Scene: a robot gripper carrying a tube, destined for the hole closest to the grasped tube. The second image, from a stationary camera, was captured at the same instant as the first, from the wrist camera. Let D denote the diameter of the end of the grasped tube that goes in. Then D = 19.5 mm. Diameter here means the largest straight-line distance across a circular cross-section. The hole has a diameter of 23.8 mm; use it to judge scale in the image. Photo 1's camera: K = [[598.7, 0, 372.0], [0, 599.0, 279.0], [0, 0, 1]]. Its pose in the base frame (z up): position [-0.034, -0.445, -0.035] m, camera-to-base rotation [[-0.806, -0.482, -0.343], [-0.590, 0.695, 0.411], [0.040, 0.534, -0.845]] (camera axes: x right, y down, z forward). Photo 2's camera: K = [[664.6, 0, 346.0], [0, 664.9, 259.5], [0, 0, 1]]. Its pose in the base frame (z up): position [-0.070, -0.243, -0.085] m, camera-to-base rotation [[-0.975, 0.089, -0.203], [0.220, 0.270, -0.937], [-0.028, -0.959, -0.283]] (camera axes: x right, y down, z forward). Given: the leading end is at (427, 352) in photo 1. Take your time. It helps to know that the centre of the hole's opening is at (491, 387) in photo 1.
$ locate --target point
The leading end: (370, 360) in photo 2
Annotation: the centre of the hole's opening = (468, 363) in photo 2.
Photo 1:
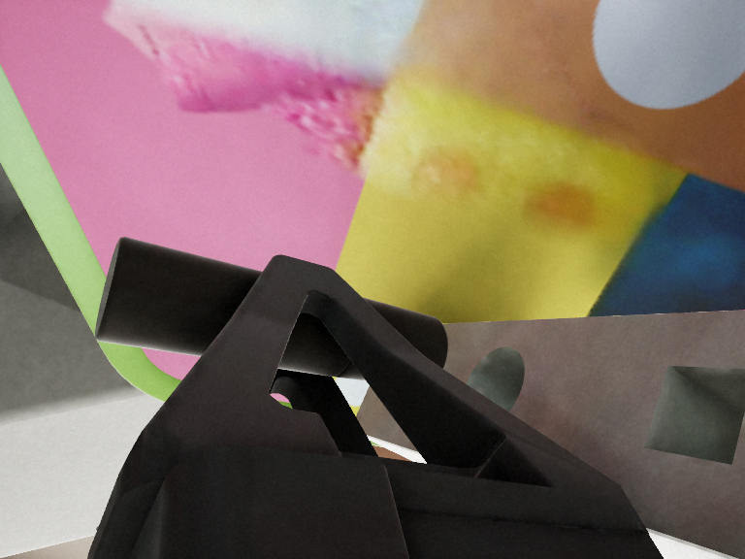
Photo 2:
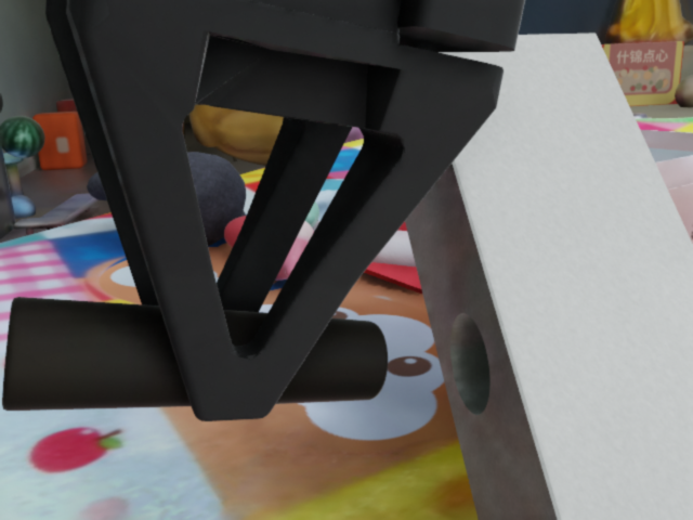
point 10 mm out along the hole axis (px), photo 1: (463, 370)
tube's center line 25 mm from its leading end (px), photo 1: (337, 334)
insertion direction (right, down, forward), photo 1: [0.81, 0.48, 0.34]
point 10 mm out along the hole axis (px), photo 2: (428, 368)
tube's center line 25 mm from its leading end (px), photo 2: (266, 358)
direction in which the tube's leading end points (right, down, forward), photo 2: [0.90, 0.08, 0.42]
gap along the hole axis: 24 mm
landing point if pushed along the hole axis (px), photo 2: (466, 348)
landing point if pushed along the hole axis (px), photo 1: (497, 392)
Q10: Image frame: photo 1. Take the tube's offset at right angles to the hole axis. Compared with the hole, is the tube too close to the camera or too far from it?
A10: Too close
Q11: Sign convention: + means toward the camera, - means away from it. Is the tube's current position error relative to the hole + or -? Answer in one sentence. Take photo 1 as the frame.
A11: The error is +.
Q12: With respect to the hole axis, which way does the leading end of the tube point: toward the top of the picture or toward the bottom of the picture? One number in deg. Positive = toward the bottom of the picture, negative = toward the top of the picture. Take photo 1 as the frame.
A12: -15
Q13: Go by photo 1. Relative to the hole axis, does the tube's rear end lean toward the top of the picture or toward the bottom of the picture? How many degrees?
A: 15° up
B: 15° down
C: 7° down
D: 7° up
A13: B
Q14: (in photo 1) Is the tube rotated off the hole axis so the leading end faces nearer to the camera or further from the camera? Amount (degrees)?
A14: 6° further
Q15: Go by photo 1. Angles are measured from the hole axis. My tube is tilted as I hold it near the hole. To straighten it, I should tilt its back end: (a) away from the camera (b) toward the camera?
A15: a
